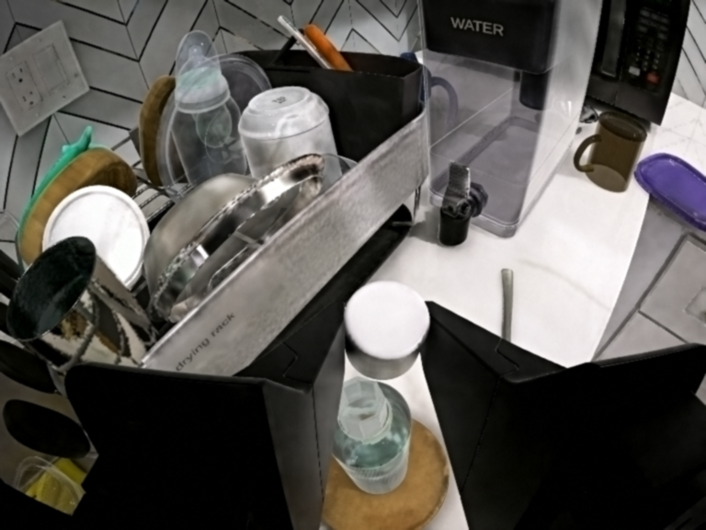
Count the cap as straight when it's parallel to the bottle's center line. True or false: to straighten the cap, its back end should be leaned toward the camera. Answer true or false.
false

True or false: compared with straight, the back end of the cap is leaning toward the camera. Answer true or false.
true

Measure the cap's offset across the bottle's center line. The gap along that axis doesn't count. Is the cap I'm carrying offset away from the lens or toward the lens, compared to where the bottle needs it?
It's offset away from the lens.

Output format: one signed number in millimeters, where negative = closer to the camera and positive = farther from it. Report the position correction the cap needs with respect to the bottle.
-10.7

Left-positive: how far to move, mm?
10.6 mm

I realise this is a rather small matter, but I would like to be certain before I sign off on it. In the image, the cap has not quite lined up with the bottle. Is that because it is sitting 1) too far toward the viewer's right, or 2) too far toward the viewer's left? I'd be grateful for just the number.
1

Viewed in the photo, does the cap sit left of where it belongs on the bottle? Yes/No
No

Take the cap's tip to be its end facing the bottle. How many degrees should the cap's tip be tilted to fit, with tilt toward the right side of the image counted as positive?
4°

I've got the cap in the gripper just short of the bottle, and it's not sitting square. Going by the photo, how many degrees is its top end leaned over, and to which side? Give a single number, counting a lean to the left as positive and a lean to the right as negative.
-4°

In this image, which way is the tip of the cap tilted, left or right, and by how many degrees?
Left, 4 degrees
